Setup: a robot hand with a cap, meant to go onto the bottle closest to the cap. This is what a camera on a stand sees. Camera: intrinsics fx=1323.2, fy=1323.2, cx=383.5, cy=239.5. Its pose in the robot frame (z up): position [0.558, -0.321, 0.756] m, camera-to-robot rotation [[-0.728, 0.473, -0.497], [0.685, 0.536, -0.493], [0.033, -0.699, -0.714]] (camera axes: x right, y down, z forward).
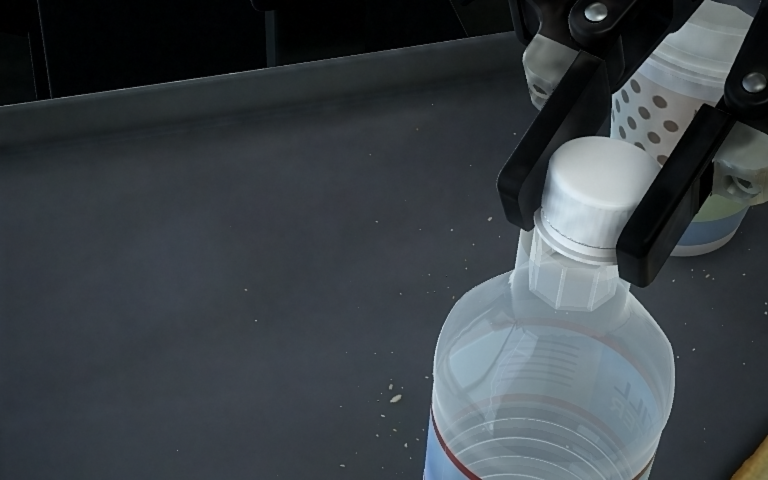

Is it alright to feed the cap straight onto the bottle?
Not yet. Tilt the cap's upper end 5° to the near side, pivoting on its bottom. Shift the cap 2.7 mm left and 2.6 mm to the far side. Then guide it straight on.
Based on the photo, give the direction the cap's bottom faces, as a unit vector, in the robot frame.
[0.09, 0.03, -1.00]
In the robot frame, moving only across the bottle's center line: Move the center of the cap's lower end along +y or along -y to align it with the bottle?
-y
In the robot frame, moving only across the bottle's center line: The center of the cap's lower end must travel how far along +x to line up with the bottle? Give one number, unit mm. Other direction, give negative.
-0.7
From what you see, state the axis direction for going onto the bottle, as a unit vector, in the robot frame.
[0.00, 0.00, -1.00]
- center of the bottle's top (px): (578, 240)
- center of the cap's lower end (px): (594, 226)
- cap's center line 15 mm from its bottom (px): (606, 173)
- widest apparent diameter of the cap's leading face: 124 px
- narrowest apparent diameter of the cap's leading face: 76 px
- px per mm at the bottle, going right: 4.4
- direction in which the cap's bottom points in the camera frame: [-0.08, 0.76, 0.65]
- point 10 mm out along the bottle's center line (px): (584, 210)
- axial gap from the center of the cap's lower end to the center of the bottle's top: 7.9 mm
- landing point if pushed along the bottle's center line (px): (588, 250)
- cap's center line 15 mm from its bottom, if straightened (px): (604, 177)
